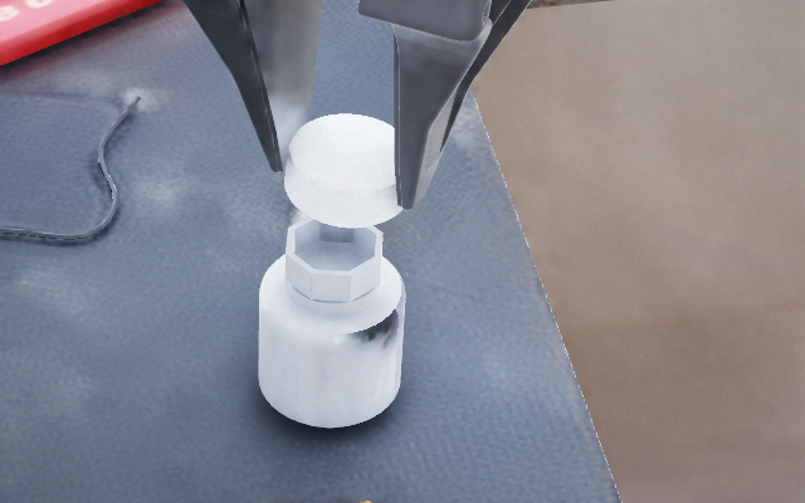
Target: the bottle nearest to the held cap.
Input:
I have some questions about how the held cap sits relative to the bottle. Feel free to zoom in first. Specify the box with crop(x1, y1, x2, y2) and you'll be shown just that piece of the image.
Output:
crop(220, 110, 440, 330)
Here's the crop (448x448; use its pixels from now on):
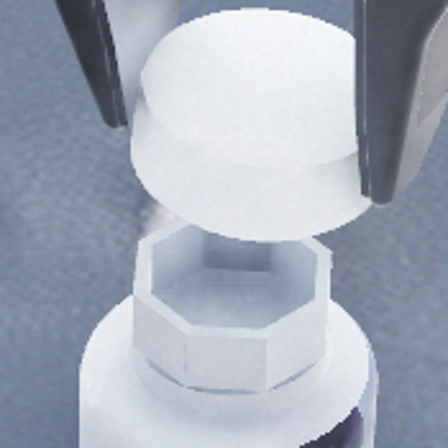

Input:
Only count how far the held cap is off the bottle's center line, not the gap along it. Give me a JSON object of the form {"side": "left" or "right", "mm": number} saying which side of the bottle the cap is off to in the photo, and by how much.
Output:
{"side": "right", "mm": 2.4}

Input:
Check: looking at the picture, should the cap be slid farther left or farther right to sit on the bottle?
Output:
Farther left

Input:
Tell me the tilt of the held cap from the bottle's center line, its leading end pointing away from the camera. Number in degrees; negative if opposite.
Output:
-1

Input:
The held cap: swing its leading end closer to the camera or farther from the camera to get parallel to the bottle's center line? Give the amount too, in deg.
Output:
1° farther

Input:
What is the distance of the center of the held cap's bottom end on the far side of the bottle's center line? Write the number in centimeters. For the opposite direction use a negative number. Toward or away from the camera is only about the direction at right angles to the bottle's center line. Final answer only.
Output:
+0.46

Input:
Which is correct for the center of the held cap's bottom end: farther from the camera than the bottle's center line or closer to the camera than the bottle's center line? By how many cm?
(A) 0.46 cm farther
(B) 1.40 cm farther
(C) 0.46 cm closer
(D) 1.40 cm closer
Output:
A
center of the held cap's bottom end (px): (258, 166)
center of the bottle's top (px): (232, 271)
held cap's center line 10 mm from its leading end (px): (266, 92)
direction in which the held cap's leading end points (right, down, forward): [-0.10, 0.75, 0.65]

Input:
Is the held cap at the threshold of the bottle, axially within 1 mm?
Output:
no
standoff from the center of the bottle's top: 1.07 cm
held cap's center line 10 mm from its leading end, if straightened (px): (260, 93)
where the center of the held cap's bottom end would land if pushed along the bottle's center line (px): (256, 243)
